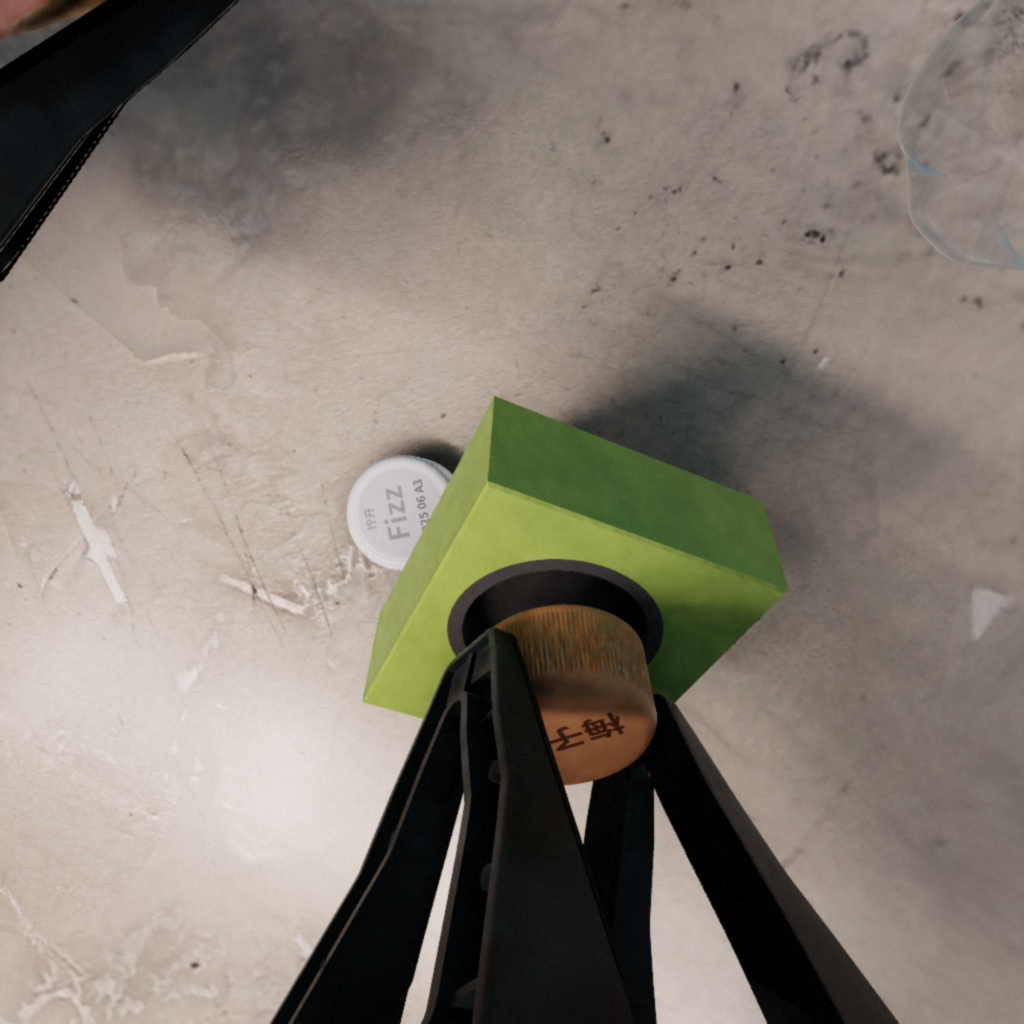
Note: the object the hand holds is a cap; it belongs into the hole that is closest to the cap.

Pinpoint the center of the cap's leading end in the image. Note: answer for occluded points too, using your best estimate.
[557, 663]
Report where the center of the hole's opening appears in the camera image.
[554, 634]
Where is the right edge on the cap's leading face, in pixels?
[644, 658]
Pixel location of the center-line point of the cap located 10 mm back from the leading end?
[562, 711]
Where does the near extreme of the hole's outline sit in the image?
[553, 570]
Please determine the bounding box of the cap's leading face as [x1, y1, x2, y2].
[470, 603, 644, 716]
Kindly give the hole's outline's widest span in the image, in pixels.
186
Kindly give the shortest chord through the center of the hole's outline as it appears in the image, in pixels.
120
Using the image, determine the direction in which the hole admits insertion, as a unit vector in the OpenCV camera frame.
[0.03, -0.67, 0.74]
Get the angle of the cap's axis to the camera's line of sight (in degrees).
51
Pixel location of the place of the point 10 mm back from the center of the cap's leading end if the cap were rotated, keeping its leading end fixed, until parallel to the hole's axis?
[557, 713]
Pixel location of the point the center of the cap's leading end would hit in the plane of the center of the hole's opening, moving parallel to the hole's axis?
[556, 636]
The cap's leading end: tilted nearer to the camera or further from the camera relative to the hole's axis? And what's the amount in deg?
2 deg further
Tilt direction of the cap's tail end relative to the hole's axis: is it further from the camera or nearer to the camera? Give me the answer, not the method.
nearer
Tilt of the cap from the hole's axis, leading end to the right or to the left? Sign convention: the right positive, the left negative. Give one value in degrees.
-5
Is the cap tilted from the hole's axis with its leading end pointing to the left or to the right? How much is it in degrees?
5 deg left
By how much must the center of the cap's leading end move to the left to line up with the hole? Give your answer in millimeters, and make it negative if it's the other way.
0.4
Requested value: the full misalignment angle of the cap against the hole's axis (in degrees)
5
